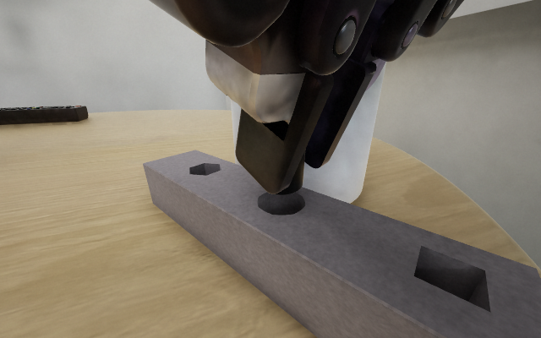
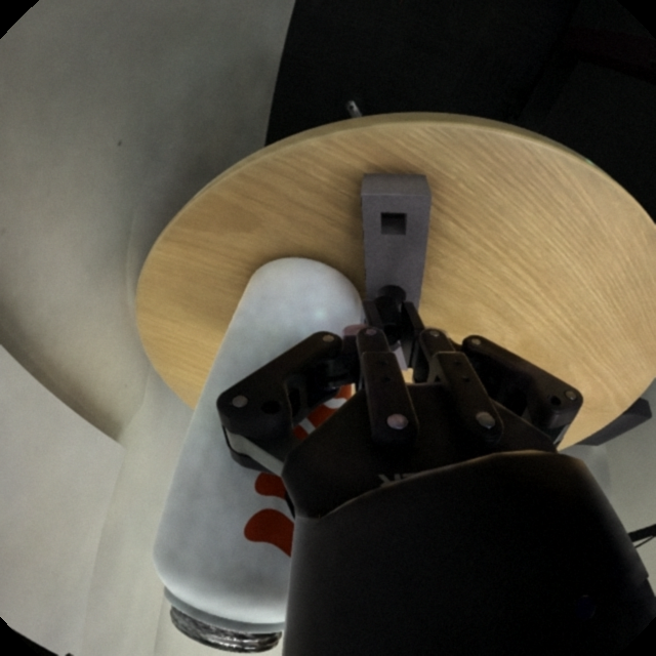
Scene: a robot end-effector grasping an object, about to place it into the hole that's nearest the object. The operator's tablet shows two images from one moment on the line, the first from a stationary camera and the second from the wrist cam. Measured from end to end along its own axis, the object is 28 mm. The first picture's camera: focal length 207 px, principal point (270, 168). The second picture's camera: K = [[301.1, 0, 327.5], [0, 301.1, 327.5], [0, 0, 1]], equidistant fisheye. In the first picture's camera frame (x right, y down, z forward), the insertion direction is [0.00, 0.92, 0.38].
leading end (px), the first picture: (282, 183)
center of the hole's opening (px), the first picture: (281, 201)
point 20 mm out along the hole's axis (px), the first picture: (282, 151)
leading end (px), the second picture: (384, 304)
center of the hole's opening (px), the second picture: (391, 296)
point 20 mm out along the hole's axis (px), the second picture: (390, 321)
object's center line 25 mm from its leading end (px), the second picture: (388, 337)
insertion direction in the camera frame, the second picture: [0.15, -0.77, 0.61]
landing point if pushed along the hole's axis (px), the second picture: (384, 298)
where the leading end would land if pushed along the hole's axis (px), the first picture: (282, 195)

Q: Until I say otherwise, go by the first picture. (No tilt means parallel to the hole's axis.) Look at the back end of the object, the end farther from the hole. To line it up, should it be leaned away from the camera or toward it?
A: Away

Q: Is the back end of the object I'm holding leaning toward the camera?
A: Yes.

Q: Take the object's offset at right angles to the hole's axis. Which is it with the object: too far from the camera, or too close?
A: Too far from the camera, 4.6 mm.

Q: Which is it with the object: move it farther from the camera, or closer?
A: Move it closer to the camera, 4.6 mm.

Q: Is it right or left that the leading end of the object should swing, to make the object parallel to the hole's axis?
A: left
